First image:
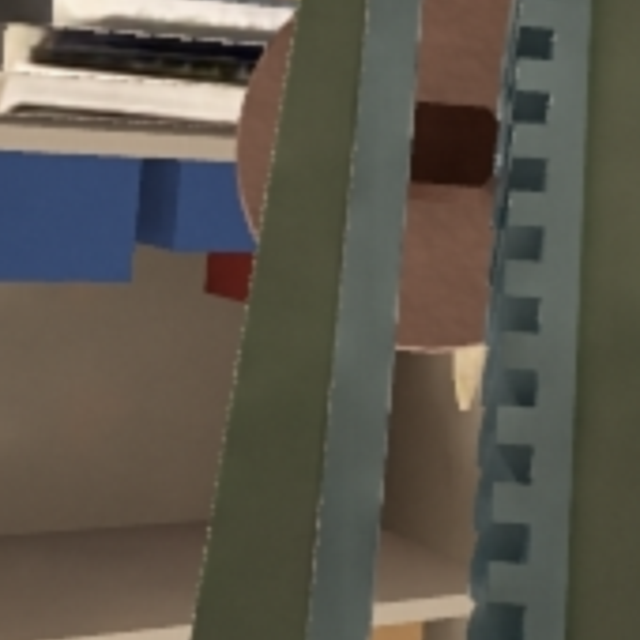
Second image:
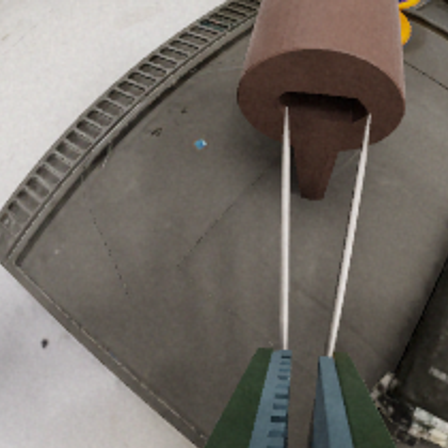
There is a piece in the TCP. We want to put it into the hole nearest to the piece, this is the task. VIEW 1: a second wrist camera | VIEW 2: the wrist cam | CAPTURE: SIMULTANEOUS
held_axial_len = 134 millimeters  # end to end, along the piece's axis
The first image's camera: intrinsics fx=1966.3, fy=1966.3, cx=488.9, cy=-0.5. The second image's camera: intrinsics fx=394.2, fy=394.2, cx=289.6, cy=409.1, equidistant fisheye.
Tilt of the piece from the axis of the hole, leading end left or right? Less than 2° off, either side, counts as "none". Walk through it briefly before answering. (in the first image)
Leading end at (416, 179)
50 mm back along its center line: (454, 27)
If it were straight, that would be at (445, 211)
The difference has a component of 9.7 px right
At about 13.64 px/mm, that's 9.7 / 13.64 = 0.7 mm
Its back end leans asin(0.7 / 50) = 1° that way, so its leading end points left
So: none

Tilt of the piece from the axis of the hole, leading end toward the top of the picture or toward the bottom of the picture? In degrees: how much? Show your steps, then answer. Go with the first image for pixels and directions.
Leading end at (416, 179)
50 mm back along its center line: (454, 27)
If it were straight, that would be at (445, 211)
The difference has a component of 183.1 px toward the top of the picture
At about 13.68 px/mm, that's 183.1 / 13.68 = 13.4 mm
Its back end leans asin(13.4 / 50) = 16° that way, so its leading end points toward the bottom of the picture
So: down, 16°

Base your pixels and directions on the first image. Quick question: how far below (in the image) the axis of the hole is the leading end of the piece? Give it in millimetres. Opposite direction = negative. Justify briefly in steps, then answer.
Leading end at (416, 179), hole at (435, 152)
Gap along the axis ≈ 3.1 mm
Pushed straight in, it lands at (415, 178)
Its miss has a component of 25.6 px toward the bottom of the picture
Scale that way ≈ 10.08 px/mm
Offset = 25.6 / 10.08 = 2.5 mm
So: +2.5

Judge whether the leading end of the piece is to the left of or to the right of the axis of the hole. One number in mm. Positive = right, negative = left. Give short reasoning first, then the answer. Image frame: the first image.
Leading end at (416, 179), hole at (435, 152)
Gap along the axis ≈ 3.1 mm
Pushed straight in, it lands at (415, 178)
Its miss has a component of 20.4 px left
Scale that way ≈ 10.04 px/mm
Offset = 20.4 / 10.04 = 2.0 mm
So: -2.0

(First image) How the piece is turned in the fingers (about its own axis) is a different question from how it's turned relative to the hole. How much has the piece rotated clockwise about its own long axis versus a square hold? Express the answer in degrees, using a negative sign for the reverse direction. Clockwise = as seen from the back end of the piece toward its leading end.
-1
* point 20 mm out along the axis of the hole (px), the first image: (447, 159)
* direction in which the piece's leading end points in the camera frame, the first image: [-0.09, 0.31, 0.95]
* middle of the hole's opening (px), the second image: (320, 107)
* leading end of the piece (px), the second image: (328, 110)
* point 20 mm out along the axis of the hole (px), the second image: (313, 172)
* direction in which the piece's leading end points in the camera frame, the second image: [0.09, -0.95, -0.31]
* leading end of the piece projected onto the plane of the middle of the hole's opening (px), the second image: (329, 100)
